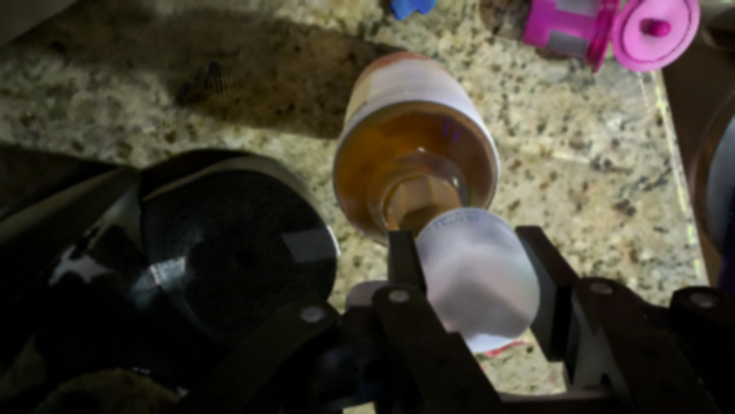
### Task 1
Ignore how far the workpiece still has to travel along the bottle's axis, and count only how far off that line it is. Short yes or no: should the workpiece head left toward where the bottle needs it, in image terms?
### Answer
Yes

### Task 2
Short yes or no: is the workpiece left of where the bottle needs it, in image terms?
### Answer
No
